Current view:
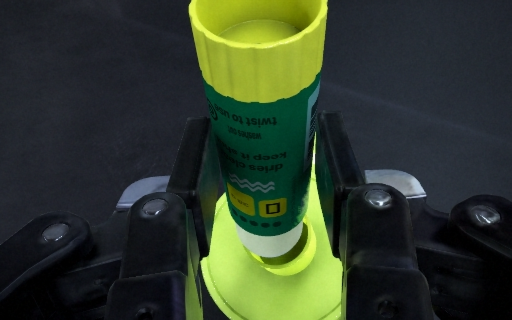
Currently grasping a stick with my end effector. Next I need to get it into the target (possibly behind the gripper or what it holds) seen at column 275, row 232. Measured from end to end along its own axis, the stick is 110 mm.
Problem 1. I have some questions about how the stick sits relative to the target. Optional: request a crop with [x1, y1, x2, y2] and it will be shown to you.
[130, 40, 410, 320]
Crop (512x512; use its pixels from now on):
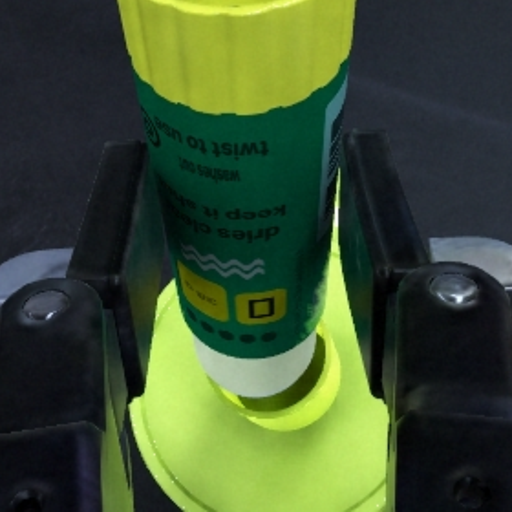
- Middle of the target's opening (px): x=266, y=352
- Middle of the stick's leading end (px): x=255, y=347
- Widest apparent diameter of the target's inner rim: 119 px
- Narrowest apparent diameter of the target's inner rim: 114 px
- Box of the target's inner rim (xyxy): [208, 295, 325, 412]
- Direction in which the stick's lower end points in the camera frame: [0.05, 0.58, 0.81]
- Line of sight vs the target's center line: 15 degrees
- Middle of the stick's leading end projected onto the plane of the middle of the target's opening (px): x=260, y=353

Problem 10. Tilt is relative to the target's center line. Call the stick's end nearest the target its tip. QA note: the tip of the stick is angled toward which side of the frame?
Left

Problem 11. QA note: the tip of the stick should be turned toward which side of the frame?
Right

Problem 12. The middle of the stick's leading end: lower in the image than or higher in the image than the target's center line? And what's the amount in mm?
Lower, 0.1 mm

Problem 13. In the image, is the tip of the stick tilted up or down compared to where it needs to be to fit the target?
down
